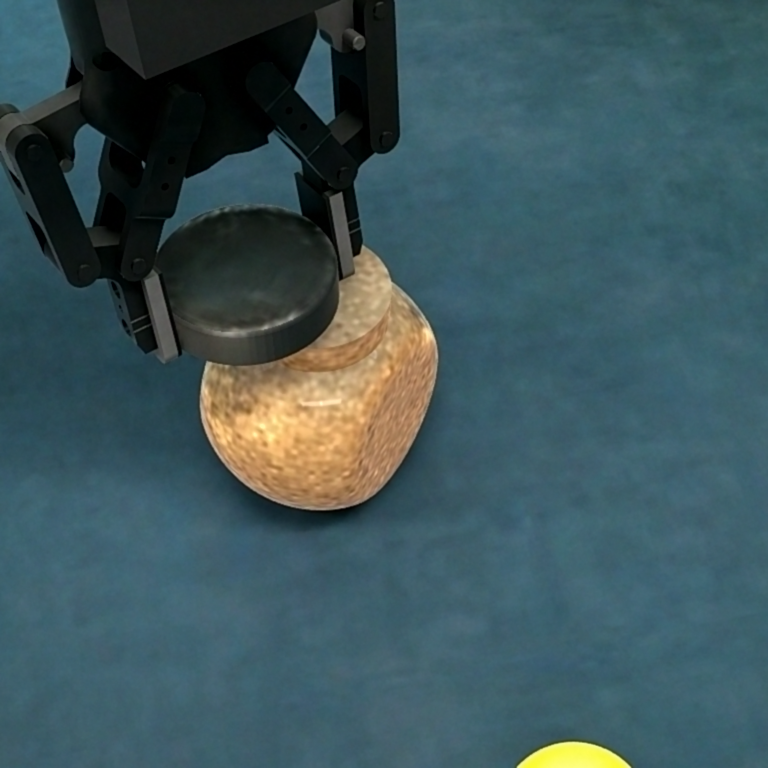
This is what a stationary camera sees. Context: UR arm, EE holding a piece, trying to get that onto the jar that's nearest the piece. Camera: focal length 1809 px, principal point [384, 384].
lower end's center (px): [247, 298]
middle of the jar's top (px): [316, 289]
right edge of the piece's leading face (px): [339, 291]
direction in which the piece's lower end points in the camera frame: [0.03, 0.67, 0.74]
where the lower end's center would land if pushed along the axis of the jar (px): [248, 307]

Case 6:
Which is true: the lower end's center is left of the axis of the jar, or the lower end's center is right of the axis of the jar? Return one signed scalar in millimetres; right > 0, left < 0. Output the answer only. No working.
-24.3

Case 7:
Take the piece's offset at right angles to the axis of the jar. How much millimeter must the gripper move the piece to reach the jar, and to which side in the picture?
24.3 mm to the right

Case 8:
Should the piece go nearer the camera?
No

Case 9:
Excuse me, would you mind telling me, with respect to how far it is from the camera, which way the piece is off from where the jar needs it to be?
Too near the camera

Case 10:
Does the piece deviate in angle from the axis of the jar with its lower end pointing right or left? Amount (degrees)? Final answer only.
1° right

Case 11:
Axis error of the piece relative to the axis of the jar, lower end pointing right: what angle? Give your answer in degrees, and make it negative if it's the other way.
1

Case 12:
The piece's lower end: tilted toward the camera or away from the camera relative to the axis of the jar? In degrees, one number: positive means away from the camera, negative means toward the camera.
-4
